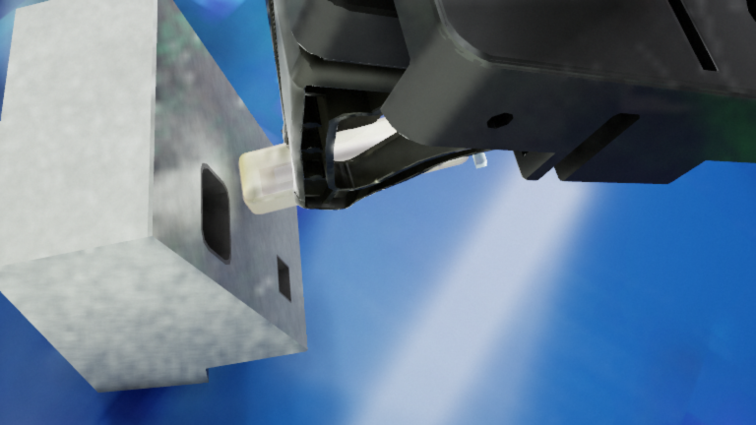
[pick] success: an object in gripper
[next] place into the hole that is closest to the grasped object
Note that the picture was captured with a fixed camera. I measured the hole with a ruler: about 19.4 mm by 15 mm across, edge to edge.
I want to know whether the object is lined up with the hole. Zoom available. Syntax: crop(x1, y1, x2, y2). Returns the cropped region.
crop(120, 90, 320, 290)
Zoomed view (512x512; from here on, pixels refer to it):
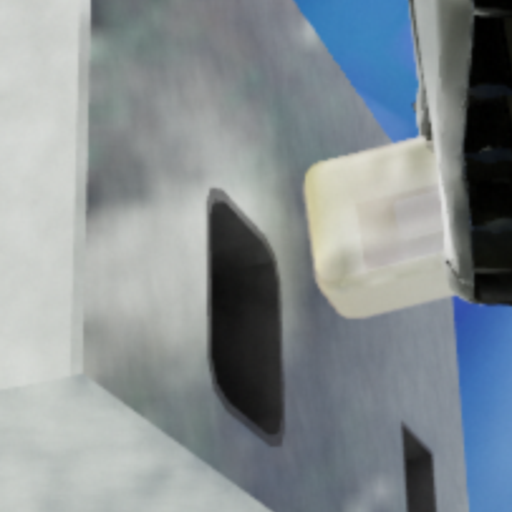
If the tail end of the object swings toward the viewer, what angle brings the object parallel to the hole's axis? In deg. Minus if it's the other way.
5
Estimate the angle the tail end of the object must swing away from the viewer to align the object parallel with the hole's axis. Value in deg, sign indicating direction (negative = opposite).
-5
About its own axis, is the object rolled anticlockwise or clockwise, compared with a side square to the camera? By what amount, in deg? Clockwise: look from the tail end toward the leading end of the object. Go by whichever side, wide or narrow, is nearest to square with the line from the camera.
Clockwise, 31°
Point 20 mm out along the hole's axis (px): (463, 275)
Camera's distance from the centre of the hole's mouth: 15.7 cm
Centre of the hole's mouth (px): (246, 318)
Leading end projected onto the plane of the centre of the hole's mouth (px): (287, 253)
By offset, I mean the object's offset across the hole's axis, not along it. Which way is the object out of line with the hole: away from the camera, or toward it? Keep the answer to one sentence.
It is out of line away from the camera.
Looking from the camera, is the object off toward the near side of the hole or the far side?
Far side
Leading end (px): (318, 246)
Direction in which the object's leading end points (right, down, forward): [-0.97, 0.24, 0.04]
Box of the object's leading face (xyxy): [294, 162, 342, 330]
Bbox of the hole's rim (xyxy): [209, 185, 282, 446]
